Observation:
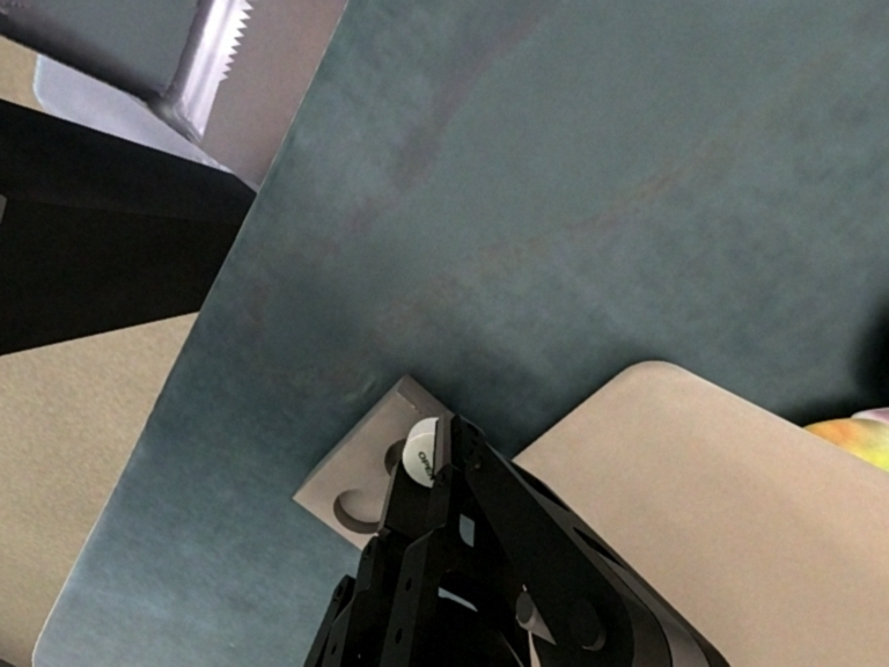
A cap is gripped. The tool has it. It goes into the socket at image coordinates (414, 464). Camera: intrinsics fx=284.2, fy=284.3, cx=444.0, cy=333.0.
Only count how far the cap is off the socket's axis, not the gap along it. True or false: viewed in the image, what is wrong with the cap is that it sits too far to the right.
True
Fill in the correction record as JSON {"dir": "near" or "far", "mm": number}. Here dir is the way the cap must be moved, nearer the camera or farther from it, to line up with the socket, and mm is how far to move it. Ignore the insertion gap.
{"dir": "far", "mm": 20.7}
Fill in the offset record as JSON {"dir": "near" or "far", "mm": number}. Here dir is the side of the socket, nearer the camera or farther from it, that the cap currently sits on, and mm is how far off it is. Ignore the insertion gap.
{"dir": "near", "mm": 20.7}
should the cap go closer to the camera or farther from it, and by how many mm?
farther from the camera, 20.7 mm
